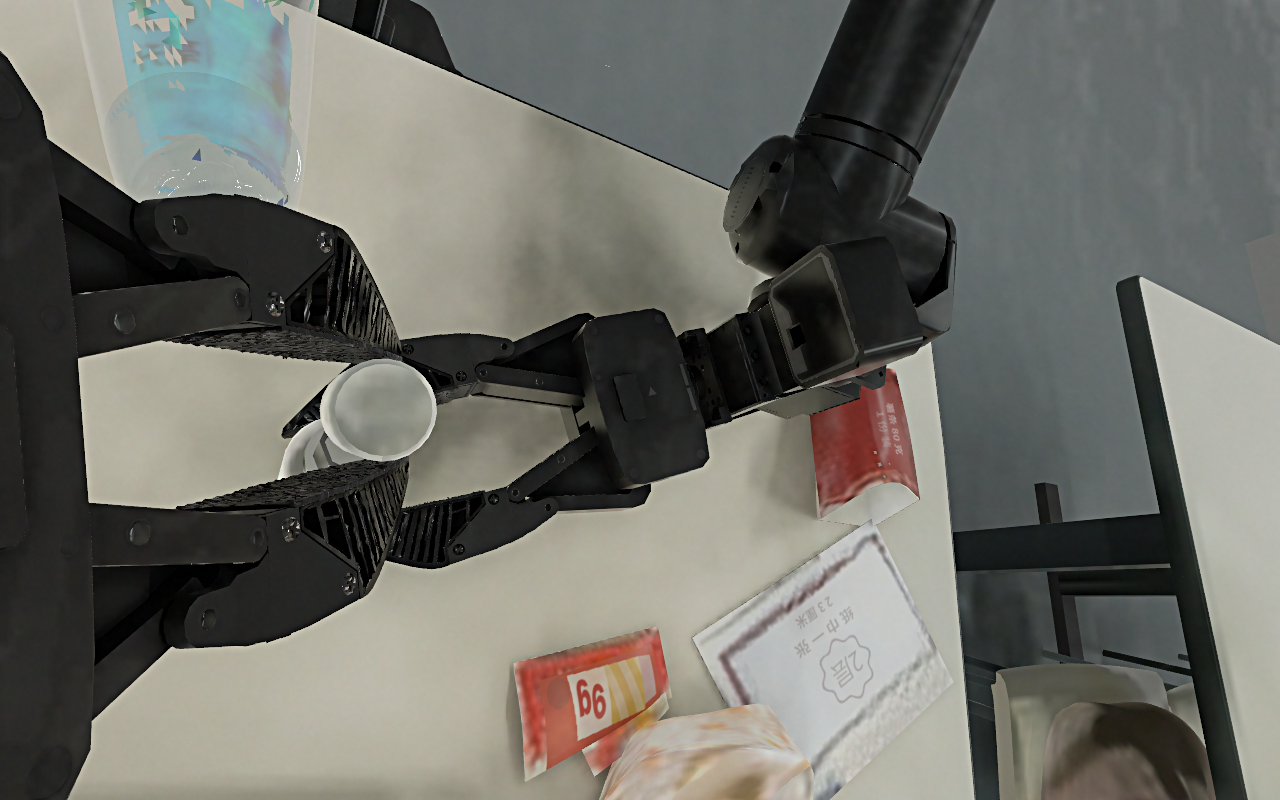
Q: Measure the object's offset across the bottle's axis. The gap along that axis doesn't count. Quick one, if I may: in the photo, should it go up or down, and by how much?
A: Down, 2.9 mm
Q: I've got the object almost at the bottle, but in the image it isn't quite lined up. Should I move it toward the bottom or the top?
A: bottom
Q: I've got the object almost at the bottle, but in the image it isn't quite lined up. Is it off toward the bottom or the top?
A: top
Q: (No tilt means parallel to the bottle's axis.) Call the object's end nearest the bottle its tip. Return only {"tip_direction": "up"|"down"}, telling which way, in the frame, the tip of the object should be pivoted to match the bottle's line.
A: {"tip_direction": "down"}
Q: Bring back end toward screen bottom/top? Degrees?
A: Toward screen top, 14°
